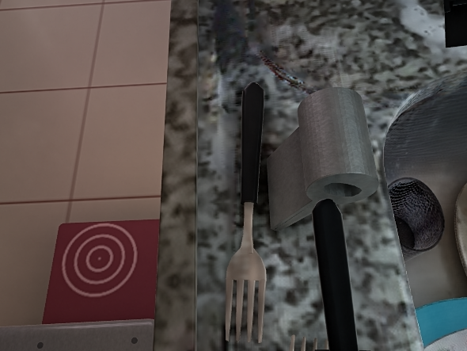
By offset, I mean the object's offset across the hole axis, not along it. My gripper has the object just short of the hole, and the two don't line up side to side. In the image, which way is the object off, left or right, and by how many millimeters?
Left, 9.0 mm
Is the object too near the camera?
Yes
